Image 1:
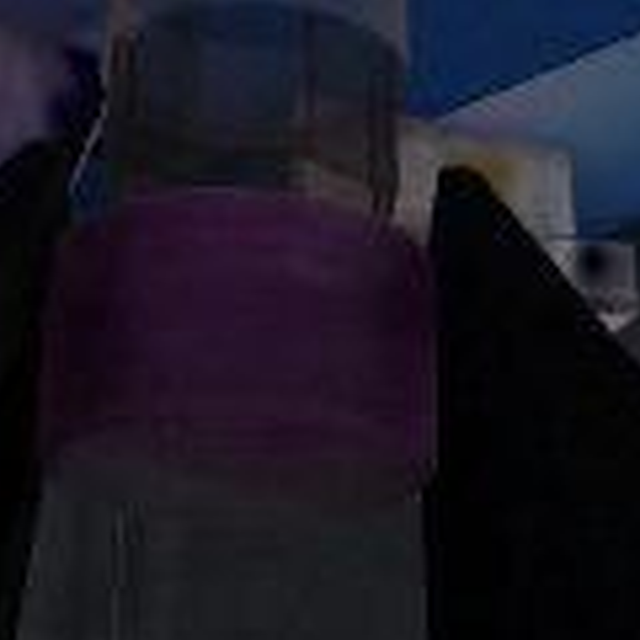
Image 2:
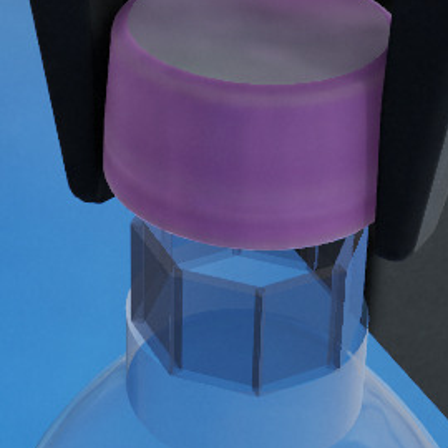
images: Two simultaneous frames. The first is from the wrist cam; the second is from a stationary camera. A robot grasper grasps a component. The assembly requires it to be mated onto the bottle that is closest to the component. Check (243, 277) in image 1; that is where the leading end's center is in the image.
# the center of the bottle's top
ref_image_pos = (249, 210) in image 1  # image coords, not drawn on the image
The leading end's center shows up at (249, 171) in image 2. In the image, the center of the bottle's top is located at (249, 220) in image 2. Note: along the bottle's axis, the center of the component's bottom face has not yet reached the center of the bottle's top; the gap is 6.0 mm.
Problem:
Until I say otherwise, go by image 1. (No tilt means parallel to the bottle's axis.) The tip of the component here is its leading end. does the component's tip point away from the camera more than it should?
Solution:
yes
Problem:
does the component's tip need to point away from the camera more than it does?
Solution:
no
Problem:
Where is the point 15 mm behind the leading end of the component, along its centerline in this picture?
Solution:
(236, 456)
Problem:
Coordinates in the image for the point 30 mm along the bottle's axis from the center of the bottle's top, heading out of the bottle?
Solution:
(237, 578)
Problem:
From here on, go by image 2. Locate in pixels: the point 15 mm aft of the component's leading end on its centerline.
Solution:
(257, 41)
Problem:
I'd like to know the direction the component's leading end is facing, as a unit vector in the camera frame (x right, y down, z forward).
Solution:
[0.00, 0.90, 0.43]
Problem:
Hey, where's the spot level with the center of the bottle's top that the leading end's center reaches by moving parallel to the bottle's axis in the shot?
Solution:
(247, 218)
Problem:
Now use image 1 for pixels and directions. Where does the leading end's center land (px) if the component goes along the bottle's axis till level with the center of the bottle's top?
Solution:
(245, 208)
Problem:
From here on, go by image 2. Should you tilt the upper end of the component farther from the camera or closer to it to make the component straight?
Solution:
closer
